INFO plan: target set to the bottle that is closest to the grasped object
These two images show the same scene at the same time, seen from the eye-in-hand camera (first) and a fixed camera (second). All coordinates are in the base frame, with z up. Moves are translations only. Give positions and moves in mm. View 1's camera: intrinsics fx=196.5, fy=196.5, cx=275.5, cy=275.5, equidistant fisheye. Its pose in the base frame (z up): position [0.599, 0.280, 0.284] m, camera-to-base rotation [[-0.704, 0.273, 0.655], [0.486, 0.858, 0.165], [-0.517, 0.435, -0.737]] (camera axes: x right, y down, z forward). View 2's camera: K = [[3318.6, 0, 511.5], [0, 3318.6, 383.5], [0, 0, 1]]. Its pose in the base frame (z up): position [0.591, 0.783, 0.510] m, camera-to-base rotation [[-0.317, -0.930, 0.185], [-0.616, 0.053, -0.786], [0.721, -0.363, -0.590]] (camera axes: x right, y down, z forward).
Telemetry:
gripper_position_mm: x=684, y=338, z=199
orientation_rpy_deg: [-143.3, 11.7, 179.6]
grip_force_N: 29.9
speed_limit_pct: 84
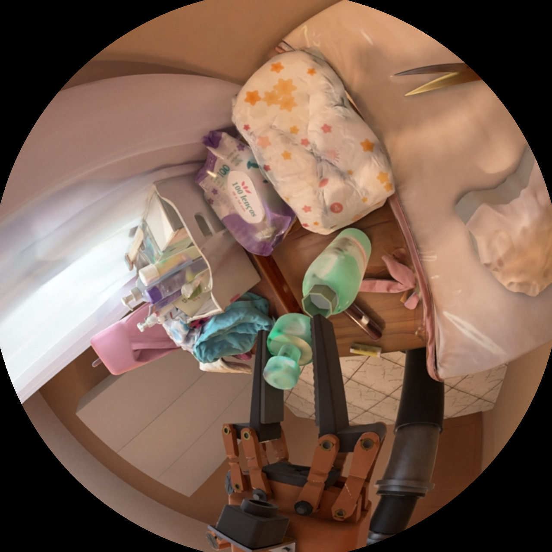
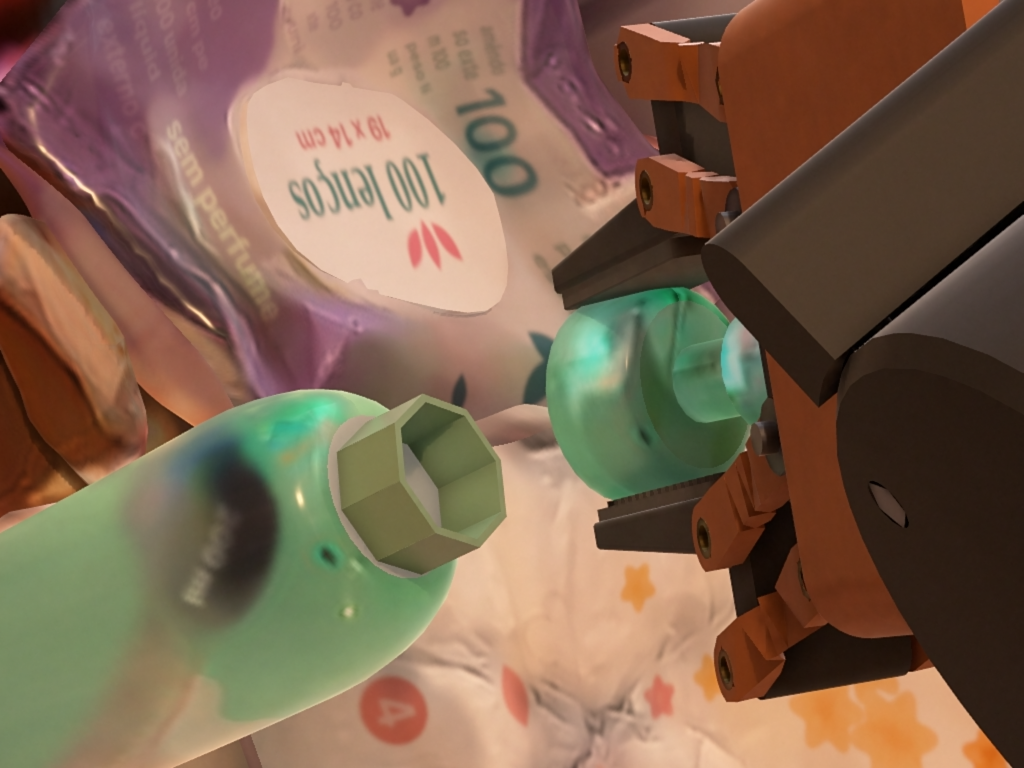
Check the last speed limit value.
84%
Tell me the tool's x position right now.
684
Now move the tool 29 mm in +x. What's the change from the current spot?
x=29, y=0, z=0
